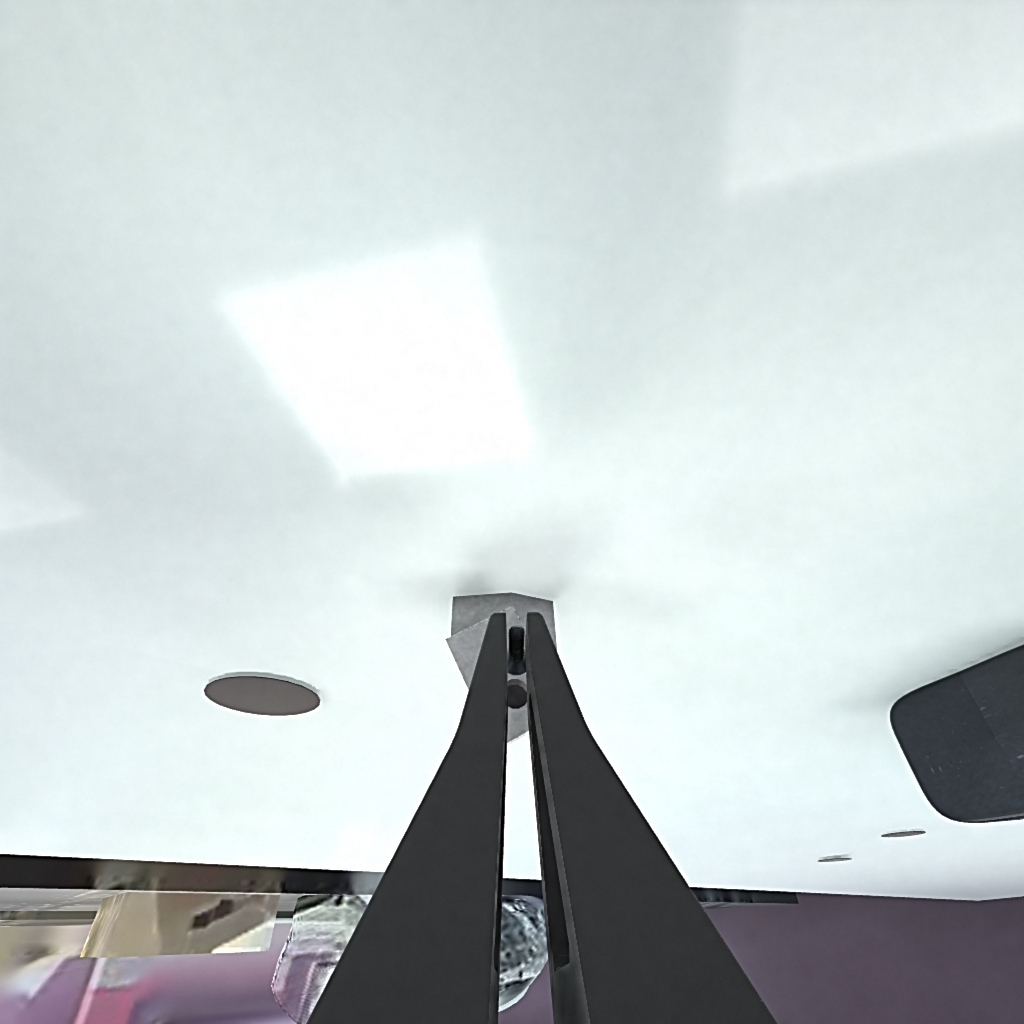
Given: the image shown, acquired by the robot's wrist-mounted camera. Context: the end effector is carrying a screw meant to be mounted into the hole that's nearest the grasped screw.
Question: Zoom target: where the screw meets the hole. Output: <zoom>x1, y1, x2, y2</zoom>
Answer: <zoom>440, 590, 580, 730</zoom>
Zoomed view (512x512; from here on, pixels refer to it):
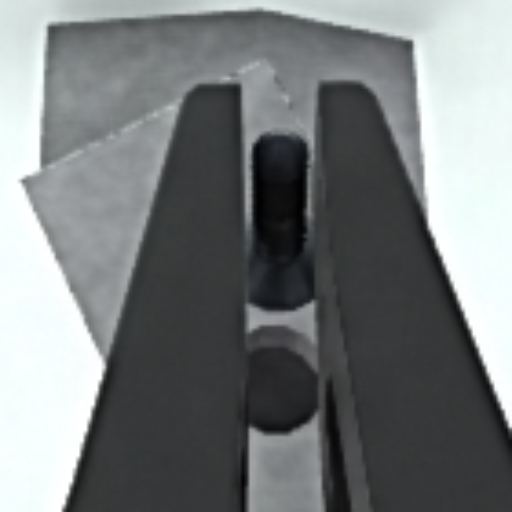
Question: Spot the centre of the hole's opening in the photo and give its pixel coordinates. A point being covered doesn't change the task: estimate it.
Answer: (275, 379)
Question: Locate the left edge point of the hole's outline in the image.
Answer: (222, 379)
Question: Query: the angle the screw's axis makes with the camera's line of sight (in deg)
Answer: 22°
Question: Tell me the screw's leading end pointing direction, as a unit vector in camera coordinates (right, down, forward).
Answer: [0.00, 0.61, 0.79]
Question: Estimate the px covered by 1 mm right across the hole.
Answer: 12.1
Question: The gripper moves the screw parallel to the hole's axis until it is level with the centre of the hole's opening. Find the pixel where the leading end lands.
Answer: (270, 341)
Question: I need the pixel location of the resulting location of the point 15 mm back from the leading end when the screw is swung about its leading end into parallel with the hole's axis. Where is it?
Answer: (282, 212)
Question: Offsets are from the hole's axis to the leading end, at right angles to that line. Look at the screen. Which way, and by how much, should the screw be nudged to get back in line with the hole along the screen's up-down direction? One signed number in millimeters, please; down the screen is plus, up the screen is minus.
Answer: +3 mm
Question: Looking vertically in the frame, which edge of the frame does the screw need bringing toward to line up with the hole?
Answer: The bottom edge
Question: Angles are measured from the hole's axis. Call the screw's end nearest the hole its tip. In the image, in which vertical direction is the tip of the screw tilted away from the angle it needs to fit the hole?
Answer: Down
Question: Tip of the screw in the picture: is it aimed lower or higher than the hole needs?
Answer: lower
